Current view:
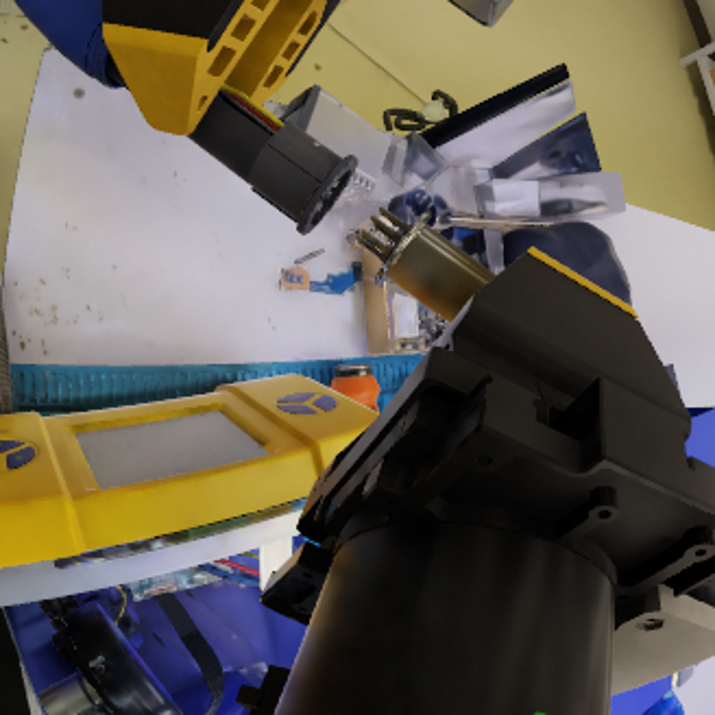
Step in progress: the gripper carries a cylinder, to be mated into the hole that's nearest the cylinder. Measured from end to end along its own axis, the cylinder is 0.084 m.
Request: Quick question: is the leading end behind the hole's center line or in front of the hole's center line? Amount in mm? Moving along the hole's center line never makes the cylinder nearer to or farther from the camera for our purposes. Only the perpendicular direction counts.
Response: Can't tell exactly from this view: somewhere between 1 mm in front and 19 mm behind. I'd look again from closer, or from another side.
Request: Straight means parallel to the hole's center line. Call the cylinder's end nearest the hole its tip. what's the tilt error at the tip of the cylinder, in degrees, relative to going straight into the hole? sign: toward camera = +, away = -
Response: -6°
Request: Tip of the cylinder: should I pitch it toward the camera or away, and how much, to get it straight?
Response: Toward, 6°
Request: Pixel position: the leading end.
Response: (369, 223)
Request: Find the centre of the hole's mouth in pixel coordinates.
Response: (331, 197)
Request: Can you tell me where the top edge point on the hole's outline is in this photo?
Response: (350, 170)
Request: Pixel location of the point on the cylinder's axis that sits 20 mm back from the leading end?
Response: (420, 260)
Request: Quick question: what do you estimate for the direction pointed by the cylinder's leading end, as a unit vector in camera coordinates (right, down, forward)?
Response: [-0.80, -0.58, 0.13]
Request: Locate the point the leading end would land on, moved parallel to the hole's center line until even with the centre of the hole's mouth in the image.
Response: (332, 196)
